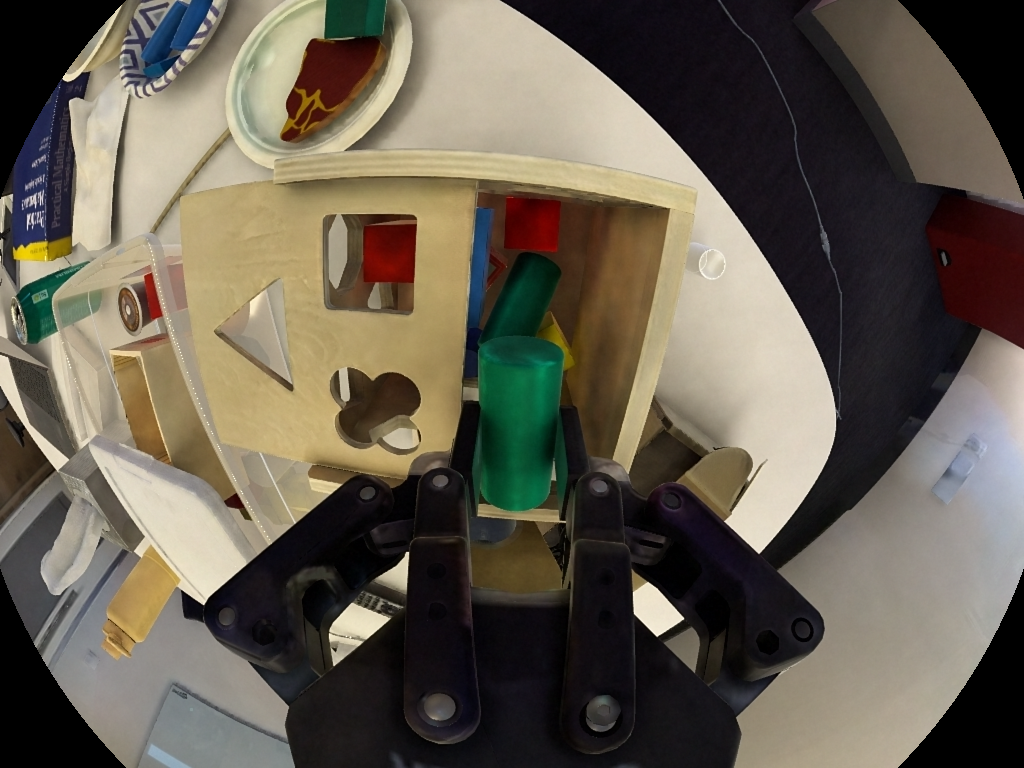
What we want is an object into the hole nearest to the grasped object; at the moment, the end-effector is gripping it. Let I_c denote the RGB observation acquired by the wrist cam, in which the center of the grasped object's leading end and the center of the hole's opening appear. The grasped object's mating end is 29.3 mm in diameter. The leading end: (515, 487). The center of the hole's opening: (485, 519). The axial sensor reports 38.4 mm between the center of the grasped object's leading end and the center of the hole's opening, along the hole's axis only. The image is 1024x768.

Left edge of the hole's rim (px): (454, 514)
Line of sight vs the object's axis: 48°
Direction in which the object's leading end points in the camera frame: [-0.03, 0.90, 0.44]
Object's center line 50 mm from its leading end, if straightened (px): (531, 377)
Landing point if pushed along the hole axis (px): (505, 545)
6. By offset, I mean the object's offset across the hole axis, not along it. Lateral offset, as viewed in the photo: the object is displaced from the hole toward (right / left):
Right
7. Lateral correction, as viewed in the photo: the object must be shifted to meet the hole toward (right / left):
Left
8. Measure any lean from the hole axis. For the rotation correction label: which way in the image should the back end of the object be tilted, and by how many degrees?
Right, 5°
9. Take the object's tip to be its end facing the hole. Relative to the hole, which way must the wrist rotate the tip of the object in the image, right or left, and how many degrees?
Left, 5 degrees
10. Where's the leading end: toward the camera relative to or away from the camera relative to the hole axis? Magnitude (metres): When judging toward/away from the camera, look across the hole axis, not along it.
Toward, 0.0157 m
